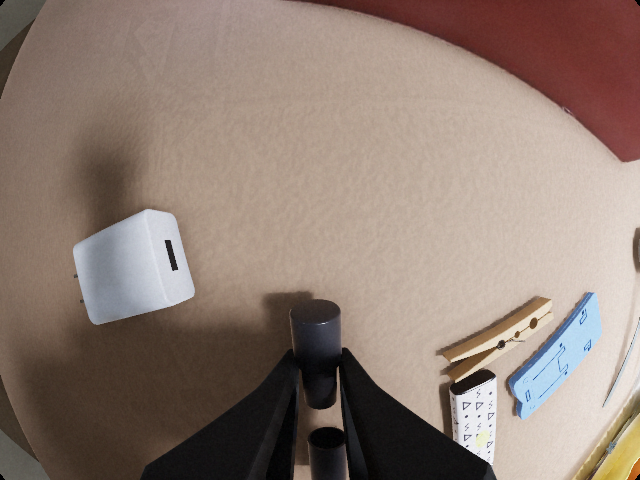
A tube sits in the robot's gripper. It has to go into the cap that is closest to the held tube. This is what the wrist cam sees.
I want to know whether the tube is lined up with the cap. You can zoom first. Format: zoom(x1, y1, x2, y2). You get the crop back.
zoom(220, 260, 430, 470)
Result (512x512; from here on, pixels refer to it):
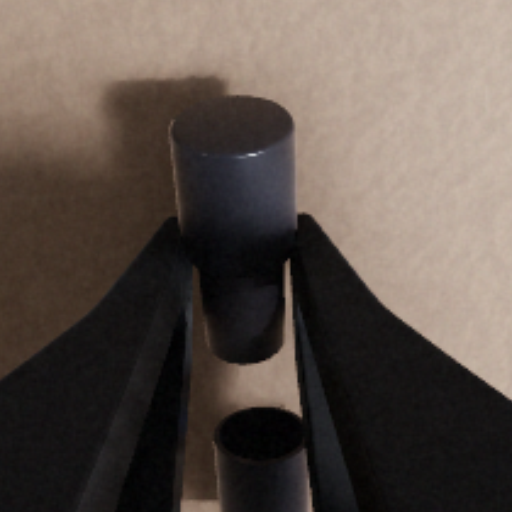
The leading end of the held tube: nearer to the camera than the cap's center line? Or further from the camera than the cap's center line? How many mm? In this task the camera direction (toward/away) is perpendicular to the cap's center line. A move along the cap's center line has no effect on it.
Further, 1.6 mm
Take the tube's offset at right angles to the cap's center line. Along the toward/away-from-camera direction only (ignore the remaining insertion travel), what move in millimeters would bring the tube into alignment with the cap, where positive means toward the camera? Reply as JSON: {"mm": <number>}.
{"mm": 1.6}
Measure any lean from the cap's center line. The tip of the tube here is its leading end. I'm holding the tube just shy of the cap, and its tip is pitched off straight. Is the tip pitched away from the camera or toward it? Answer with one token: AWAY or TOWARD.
AWAY
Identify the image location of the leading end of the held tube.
(245, 336)
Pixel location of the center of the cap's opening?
(261, 433)
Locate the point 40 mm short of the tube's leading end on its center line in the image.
(233, 143)
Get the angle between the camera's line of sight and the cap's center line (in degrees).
49°
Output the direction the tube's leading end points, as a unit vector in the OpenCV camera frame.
[0.04, 0.97, 0.24]
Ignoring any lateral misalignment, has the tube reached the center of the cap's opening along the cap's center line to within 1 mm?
No
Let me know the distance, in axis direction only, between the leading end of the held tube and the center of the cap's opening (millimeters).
21.9 mm
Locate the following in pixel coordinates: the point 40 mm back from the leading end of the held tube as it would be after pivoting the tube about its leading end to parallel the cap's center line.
(235, 118)
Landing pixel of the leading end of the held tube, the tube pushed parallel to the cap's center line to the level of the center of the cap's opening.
(250, 428)
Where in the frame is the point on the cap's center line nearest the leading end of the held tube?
(257, 340)
